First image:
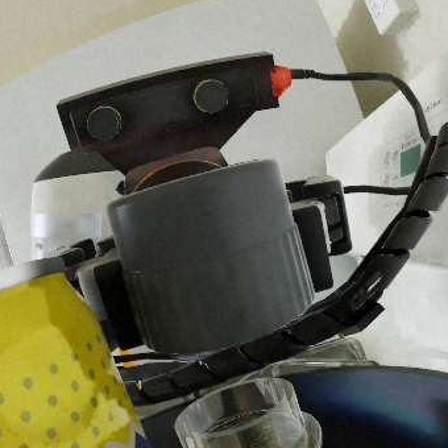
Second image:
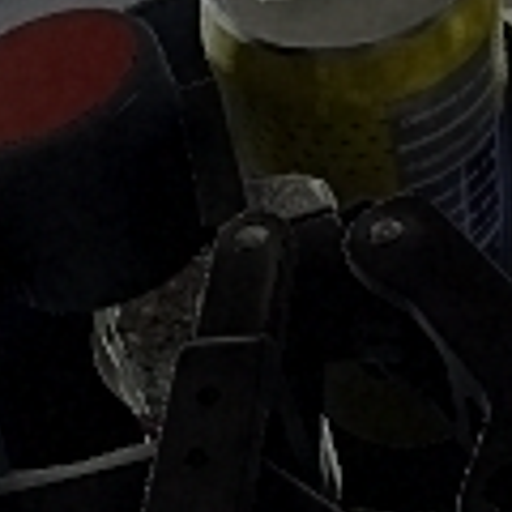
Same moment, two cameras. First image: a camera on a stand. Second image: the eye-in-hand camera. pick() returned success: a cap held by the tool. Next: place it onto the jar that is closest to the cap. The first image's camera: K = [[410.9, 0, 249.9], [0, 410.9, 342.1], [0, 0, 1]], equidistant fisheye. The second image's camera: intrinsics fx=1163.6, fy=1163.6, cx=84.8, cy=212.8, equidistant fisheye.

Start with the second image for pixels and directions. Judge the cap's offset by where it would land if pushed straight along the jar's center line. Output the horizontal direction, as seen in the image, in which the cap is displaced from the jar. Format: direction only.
left

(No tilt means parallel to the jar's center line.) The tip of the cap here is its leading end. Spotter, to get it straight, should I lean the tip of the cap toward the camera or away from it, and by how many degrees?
Away from the camera, 10°

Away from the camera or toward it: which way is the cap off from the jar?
away

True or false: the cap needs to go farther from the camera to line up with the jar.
False
